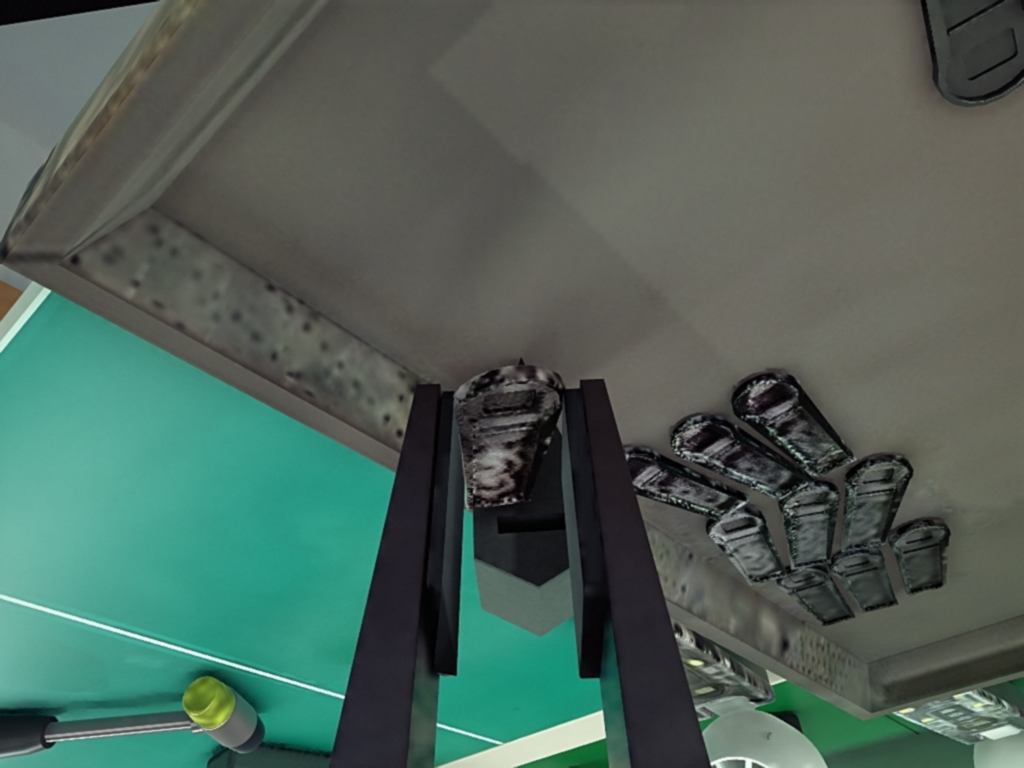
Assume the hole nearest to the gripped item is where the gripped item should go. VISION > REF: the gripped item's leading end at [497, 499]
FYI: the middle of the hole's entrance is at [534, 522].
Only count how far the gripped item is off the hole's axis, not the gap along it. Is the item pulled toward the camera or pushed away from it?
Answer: pushed
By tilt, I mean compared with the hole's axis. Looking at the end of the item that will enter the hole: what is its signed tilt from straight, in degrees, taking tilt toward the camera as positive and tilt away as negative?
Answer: -12.4°
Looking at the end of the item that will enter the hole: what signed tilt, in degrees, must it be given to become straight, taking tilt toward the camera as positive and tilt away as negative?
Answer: 12.4°
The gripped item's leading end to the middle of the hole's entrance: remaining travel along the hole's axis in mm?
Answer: 2.1 mm
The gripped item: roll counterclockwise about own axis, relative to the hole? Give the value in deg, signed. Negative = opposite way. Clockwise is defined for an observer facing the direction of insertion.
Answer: 7.9
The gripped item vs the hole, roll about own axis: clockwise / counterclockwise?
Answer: Counterclockwise
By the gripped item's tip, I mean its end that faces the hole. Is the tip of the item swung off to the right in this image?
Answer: No.
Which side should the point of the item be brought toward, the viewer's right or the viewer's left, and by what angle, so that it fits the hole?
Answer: The viewer's right, 5.0°
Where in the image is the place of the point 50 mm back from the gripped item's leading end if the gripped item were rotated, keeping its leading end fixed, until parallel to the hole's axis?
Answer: [482, 341]
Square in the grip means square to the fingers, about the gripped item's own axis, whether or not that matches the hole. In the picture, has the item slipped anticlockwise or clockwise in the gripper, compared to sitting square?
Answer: anticlockwise
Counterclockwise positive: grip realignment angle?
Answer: -9.1°
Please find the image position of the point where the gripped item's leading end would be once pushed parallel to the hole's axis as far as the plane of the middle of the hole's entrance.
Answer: [498, 505]
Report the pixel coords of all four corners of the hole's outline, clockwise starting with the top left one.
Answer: [496, 516], [570, 512], [572, 529], [497, 533]
